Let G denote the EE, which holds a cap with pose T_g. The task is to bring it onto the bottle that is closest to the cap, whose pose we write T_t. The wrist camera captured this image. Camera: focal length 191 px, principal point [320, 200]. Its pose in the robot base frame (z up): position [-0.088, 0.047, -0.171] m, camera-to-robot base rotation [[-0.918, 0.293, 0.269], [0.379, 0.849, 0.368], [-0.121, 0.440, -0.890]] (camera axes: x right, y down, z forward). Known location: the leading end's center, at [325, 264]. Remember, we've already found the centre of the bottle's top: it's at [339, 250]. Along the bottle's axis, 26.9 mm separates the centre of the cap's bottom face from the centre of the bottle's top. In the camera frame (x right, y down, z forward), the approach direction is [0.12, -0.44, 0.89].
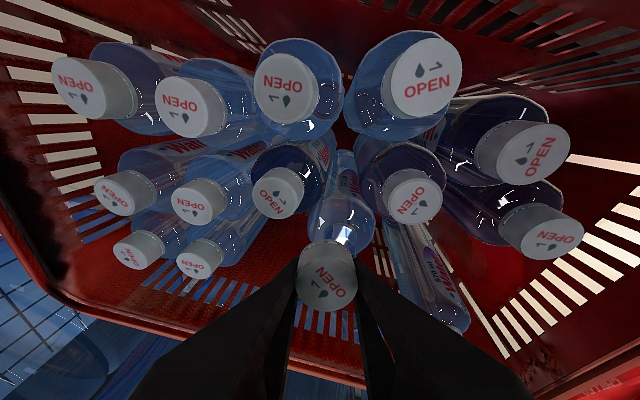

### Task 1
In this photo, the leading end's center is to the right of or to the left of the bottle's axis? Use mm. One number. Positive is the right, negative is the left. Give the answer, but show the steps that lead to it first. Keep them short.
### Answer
Leading end at [325, 264], bottle at [339, 250]
Gap along the axis ≈ 26.9 mm
Pushed straight on, it lands at [329, 236]
Its miss has a component of 11.2 px to the left
Scale that way ≈ 1.38 px/mm
Offset = 11.2 / 1.38 = 8.1 mm
So: -8.1
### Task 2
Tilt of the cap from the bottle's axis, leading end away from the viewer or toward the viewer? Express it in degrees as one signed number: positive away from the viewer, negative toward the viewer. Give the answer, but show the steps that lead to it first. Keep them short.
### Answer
Leading end at [325, 264]
10 mm back along its center line: [326, 274]
If it were straight, that would be at [324, 277]
The difference has a component of 3.2 px toward the viewer
At about 1.33 px/mm, that's 3.2 / 1.33 = 2.4 mm
Its rear end leans asin(2.4 / 10) = 14° that way, so its leading end points away from the viewer
So: 14
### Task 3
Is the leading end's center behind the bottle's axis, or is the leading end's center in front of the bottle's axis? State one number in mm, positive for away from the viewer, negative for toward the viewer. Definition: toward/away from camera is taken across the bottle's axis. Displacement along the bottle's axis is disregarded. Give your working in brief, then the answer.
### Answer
Leading end at [325, 264], bottle at [339, 250]
Gap along the axis ≈ 26.9 mm
Pushed straight on, it lands at [329, 236]
Its miss has a component of 13.4 px toward the viewer
Scale that way ≈ 1.1 px/mm
Offset = 13.4 / 1.1 = 12.2 mm
So: -12.2
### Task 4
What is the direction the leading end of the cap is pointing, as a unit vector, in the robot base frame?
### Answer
[0.19, 0.18, -0.96]
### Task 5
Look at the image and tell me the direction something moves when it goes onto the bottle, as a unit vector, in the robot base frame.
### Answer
[0.00, 0.00, -1.00]
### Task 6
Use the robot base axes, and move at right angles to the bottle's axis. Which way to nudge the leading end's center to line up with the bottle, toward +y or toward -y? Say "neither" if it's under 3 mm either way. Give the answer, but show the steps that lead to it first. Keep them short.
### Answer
Move to the right ≈ 8.1 mm, along [-0.91, 0.41, 0.00]
Move away from the viewer ≈ 12.2 mm, along [0.41, 0.91, 0.00]
y: 8.1 × 0.41 + 12.2 × 0.91 = 14.4 mm
So: +y
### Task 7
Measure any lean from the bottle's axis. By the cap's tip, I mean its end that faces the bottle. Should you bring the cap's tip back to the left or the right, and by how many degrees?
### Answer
The right, 6°
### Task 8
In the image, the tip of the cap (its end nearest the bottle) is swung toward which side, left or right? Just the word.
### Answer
left
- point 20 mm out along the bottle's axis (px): [338, 271]
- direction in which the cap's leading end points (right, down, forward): [0.01, -0.22, 0.98]
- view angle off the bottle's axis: 41 degrees
